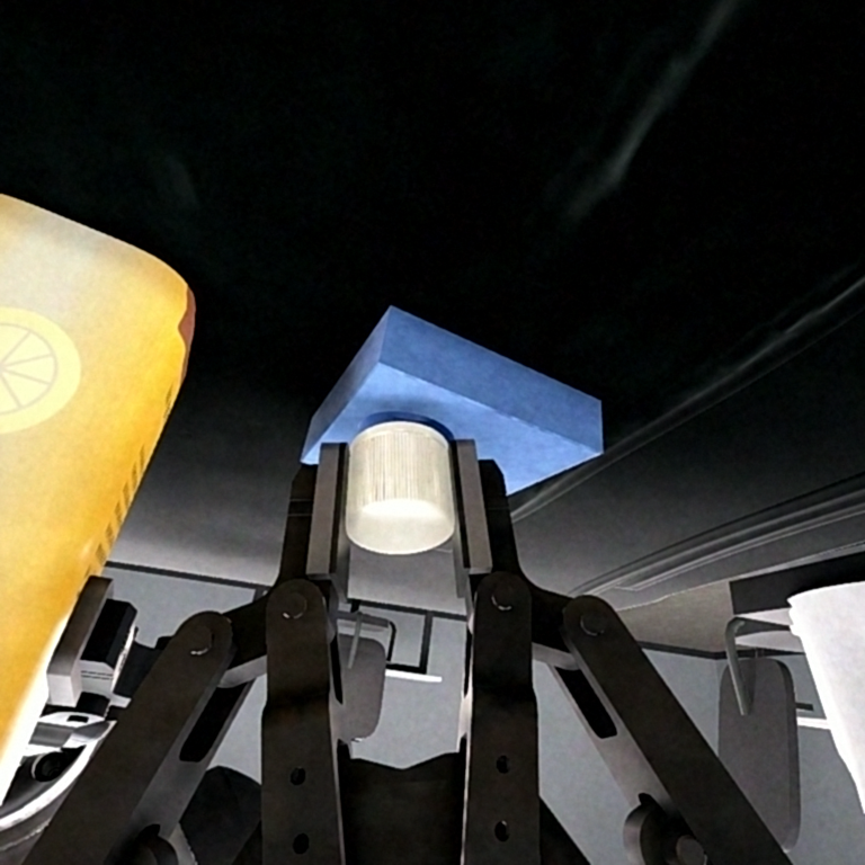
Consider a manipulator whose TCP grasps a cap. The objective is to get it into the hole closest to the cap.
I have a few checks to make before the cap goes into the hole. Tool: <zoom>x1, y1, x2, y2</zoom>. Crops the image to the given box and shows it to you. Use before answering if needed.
<zoom>280, 290, 610, 620</zoom>
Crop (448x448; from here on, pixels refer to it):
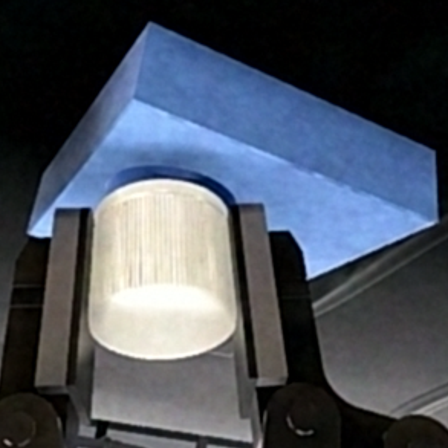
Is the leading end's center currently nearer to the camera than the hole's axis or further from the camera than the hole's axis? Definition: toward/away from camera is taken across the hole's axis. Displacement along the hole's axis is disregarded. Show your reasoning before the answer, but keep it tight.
Leading end at [161, 222], hole at [170, 199]
Gap along the axis ≈ 13.1 mm
Pushed straight in, it lands at [170, 169]
Its miss has a component of 29.1 px nearer to the camera
Scale that way ≈ 2.0 px/mm
Offset = 29.1 / 2.0 = 14.6 mm
Answer: Nearer
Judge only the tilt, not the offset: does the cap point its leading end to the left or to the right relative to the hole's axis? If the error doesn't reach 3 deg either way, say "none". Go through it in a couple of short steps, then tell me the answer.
Leading end at [161, 222]
20 mm back along its center line: [163, 304]
If it were straight, that would be at [146, 311]
The difference has a component of 15.5 px to the right
At about 5.03 px/mm, that's 15.5 / 5.03 = 3.1 mm
Its rear end leans asin(3.1 / 20) = 9° that way, so its leading end points to the left
Answer: Left
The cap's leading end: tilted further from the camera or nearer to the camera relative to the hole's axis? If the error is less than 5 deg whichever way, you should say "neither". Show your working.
If it were straight, the cap would be seen about 65° from end-on
It's seen about 53° from end-on
Its rear end leans 65 - 53 = 12° nearer to the camera, so its leading end points further from the camera
Answer: Further
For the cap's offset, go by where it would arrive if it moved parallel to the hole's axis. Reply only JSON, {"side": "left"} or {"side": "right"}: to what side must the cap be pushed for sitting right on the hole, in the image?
{"side": "right"}
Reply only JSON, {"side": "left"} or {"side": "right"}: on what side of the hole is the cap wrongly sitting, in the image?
{"side": "left"}
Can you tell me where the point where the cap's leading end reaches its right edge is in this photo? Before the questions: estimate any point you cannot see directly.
[228, 225]
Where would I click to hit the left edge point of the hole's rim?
[105, 188]
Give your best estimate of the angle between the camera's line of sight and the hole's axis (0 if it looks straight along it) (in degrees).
63 deg
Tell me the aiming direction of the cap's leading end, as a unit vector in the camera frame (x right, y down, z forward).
[-0.06, -0.78, 0.63]
